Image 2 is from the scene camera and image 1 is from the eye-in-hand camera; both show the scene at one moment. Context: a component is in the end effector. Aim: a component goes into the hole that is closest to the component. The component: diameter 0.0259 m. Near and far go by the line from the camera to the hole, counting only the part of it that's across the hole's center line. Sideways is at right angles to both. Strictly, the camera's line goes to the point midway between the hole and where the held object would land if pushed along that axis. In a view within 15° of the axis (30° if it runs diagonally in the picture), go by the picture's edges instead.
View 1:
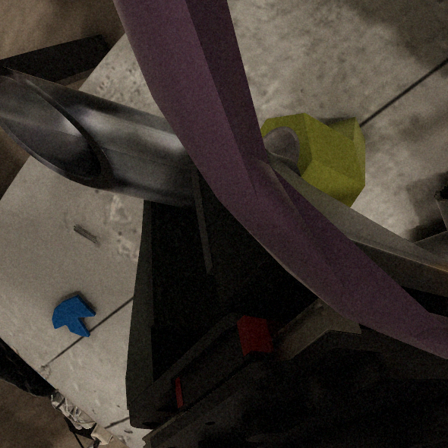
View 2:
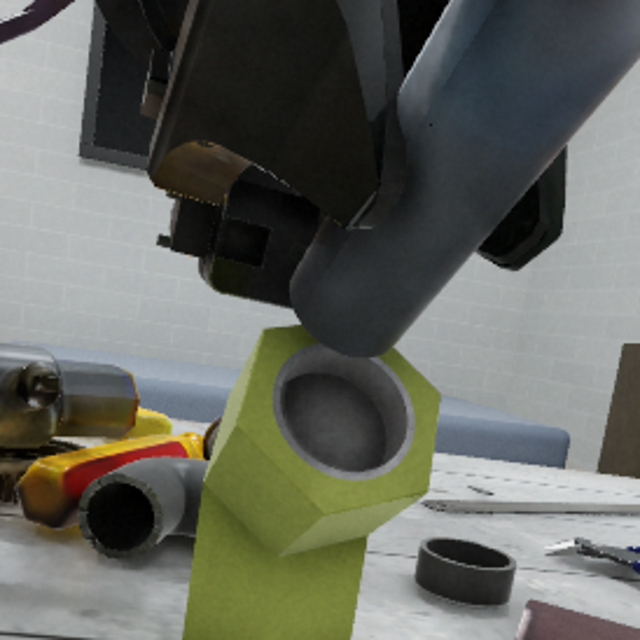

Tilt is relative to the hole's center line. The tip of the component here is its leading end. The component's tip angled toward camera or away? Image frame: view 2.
toward

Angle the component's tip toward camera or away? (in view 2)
away

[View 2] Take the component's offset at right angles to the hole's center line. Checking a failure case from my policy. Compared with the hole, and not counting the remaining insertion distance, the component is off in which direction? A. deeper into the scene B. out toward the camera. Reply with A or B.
A

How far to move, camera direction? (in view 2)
16.7 mm toward the camera.

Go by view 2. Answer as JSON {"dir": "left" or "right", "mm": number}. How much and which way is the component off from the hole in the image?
{"dir": "left", "mm": 12.5}

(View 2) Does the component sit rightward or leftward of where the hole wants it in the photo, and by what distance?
Leftward, 12.5 mm

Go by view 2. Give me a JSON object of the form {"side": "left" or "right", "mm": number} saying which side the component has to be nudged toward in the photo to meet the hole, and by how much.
{"side": "right", "mm": 12.5}
